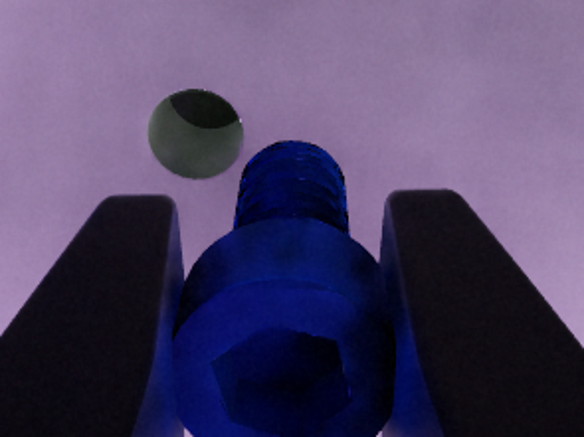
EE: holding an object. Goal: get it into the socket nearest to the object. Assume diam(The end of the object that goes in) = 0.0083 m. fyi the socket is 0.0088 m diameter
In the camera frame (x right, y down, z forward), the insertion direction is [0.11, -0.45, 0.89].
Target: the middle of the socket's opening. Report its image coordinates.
(195, 135)

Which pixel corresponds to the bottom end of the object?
(292, 187)

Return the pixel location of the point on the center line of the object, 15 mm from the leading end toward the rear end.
(285, 276)

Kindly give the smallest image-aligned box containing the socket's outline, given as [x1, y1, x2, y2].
[148, 90, 242, 178]

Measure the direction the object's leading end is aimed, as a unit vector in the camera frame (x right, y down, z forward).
[0.12, -0.44, 0.89]

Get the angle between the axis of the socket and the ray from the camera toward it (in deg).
21.5

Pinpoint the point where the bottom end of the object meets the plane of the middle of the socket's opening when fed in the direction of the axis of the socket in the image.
(296, 115)

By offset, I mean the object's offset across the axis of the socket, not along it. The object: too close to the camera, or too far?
Too close

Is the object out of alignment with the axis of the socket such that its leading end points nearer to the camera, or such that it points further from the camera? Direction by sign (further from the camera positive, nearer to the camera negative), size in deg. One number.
+0.6
